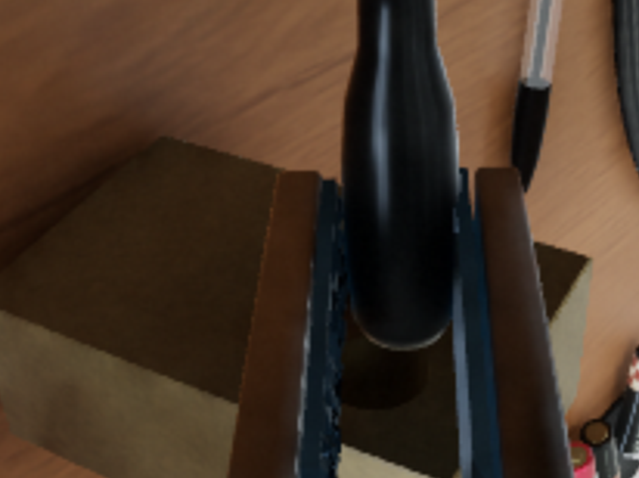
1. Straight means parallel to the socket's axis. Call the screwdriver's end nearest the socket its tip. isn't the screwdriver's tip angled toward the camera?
yes
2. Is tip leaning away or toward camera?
toward
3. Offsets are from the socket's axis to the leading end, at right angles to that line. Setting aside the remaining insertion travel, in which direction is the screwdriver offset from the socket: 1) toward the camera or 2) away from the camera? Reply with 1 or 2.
1
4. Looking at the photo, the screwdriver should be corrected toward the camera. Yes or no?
No
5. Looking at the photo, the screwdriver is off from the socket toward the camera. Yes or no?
Yes
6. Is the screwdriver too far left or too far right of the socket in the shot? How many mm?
Right, 4.2 mm
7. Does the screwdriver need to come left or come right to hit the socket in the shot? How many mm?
Left, 4.2 mm
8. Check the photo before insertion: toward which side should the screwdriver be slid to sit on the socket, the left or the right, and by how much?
The left, 4.2 mm
